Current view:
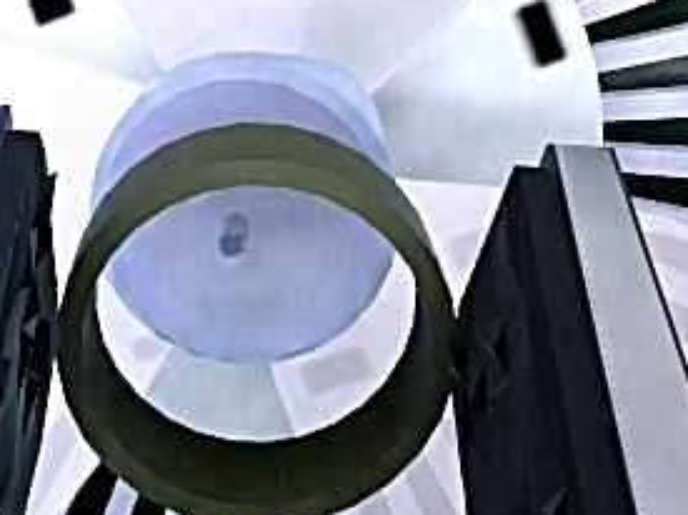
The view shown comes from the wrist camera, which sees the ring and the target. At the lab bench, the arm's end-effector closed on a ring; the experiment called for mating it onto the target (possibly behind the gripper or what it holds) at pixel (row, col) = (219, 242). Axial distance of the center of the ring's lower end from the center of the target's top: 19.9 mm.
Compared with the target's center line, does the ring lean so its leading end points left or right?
Left

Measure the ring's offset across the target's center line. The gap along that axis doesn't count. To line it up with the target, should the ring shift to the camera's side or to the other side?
the other side

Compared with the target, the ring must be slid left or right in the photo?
Left

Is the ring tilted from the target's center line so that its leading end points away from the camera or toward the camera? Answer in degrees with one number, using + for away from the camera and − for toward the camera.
-6

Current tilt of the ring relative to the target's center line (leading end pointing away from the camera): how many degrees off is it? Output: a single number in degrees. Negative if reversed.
-6
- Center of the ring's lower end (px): (255, 297)
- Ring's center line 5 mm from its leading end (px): (256, 332)
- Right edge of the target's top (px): (393, 247)
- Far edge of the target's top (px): (218, 364)
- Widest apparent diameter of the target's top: 304 px
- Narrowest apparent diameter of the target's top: 292 px
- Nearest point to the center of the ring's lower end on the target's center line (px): (225, 301)
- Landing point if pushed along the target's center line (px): (266, 217)
